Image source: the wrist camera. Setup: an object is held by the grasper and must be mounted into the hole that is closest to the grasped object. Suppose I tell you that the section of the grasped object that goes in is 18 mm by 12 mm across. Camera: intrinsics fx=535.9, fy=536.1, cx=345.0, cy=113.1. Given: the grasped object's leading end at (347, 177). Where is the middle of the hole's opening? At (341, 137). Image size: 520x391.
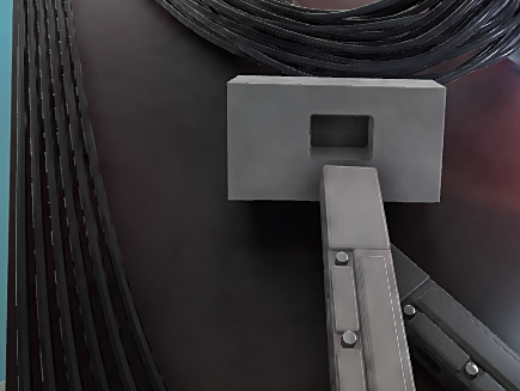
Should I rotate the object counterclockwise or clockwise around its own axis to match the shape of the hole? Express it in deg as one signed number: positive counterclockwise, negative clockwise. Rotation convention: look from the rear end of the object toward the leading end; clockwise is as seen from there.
5
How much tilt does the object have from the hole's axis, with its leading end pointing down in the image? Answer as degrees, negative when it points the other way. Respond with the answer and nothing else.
-29
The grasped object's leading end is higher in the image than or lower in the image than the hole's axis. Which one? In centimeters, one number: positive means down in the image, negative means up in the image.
1.30
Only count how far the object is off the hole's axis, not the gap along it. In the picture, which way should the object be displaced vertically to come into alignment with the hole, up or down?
Up
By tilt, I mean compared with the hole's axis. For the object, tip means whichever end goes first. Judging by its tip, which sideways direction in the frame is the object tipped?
Left
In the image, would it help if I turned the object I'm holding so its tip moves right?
Yes
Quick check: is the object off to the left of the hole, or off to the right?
It's off to the right.
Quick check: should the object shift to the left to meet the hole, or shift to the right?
It should shift to the left.
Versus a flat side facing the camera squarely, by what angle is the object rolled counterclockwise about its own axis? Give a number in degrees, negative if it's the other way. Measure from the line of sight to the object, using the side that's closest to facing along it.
-13
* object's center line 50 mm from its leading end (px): (363, 315)
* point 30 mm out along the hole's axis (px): (344, 160)
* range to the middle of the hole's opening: 18.0 cm
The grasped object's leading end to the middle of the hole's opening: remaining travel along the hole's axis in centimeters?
Hard to tell when looking along the axis: probably 0.00 to 1.00 cm. A side view would help.
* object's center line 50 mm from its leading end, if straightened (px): (356, 237)
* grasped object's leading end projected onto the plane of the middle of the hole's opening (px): (347, 174)
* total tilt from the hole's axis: 29°
